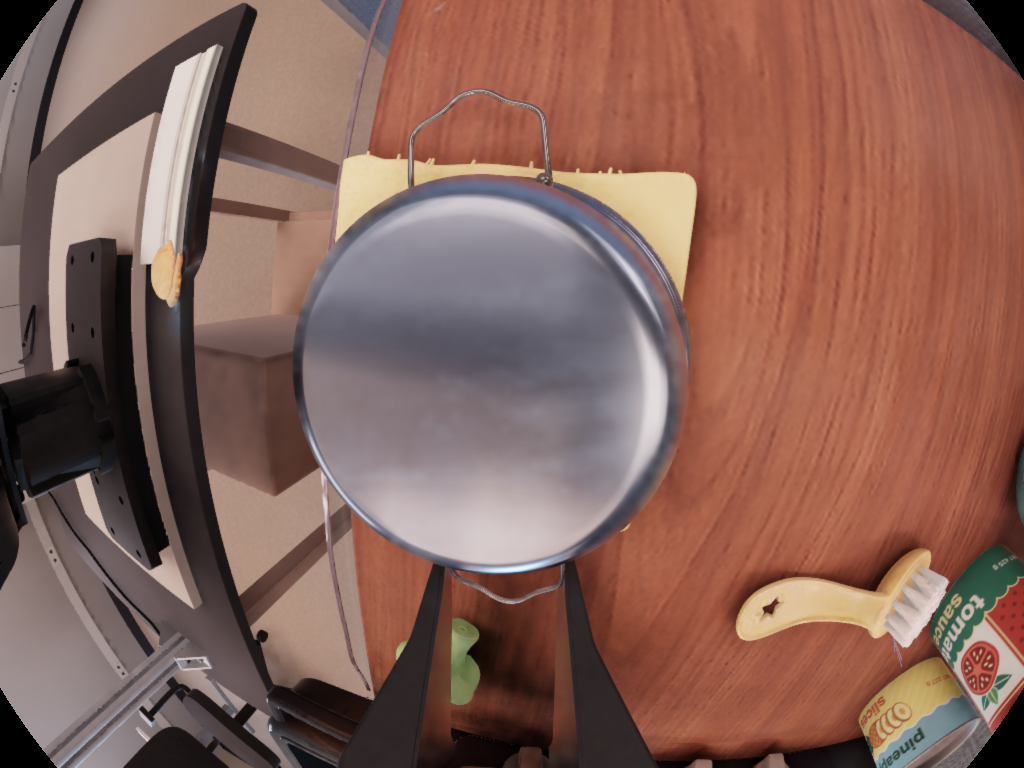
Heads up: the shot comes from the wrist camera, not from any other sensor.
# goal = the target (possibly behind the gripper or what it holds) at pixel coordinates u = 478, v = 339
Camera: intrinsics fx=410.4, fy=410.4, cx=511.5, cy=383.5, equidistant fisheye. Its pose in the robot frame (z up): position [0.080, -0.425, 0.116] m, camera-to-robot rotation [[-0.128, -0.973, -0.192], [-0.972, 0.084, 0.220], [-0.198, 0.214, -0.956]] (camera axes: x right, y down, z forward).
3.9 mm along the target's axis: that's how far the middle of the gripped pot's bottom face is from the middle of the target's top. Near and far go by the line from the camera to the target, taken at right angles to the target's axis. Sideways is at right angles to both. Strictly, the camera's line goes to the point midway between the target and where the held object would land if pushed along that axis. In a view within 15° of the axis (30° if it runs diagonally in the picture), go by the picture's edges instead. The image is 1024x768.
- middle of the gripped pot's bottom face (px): [496, 369]
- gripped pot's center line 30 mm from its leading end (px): [457, 400]
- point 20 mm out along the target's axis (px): [454, 349]
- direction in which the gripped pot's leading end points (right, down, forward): [0.21, -0.23, 0.95]
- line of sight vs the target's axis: 17°
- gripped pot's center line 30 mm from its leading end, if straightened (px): [460, 397]
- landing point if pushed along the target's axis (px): [500, 366]
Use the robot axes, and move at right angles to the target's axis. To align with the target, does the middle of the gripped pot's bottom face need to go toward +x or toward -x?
+x
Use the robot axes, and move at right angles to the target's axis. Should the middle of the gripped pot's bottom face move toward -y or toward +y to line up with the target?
+y
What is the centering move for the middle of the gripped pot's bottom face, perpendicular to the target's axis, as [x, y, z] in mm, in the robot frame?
[8.0, 4.8, 0.0]
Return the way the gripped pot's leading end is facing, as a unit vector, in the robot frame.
[0.02, -0.02, -1.00]
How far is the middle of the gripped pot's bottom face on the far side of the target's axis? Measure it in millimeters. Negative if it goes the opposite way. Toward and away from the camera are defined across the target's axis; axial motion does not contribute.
-1.4
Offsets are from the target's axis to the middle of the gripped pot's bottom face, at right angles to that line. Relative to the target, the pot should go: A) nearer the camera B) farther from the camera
B
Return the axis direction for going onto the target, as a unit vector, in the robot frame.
[0.00, 0.00, -1.00]
